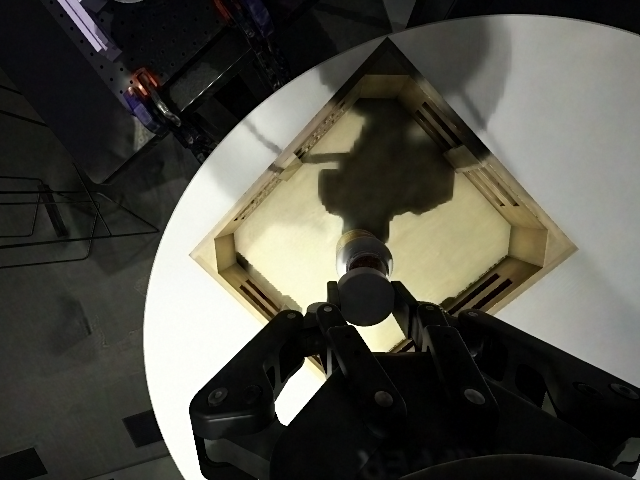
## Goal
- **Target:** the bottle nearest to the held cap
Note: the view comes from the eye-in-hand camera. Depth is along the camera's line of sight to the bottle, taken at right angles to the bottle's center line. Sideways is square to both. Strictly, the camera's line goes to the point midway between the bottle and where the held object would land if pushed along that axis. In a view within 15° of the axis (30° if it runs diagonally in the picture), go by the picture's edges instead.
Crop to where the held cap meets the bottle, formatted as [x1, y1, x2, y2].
[310, 240, 410, 340]
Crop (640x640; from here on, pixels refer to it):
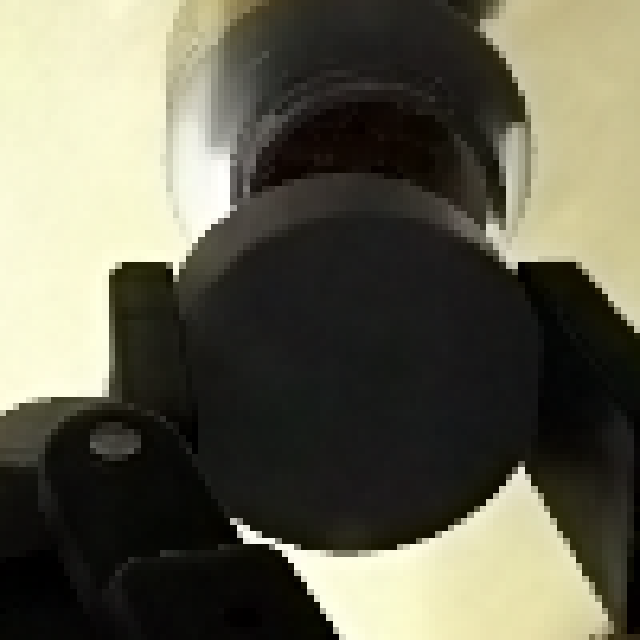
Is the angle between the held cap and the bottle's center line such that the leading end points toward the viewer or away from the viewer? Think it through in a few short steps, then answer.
Leading end at [338, 341]
10 mm back along its center line: [355, 386]
If it were straight, that would be at [349, 377]
The difference has a component of 10.4 px away from the viewer
At about 9.03 px/mm, that's 10.4 / 9.03 = 1.2 mm
Its tail end leans asin(1.2 / 10) = 7° that way, so its leading end points toward the viewer
Answer: Toward
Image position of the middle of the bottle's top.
[372, 213]
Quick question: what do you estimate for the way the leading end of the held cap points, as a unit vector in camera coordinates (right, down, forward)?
[0.00, -0.25, 0.97]
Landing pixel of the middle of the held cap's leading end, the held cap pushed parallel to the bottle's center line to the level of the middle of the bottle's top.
[305, 234]
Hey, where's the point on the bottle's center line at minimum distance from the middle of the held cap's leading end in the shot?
[420, 315]
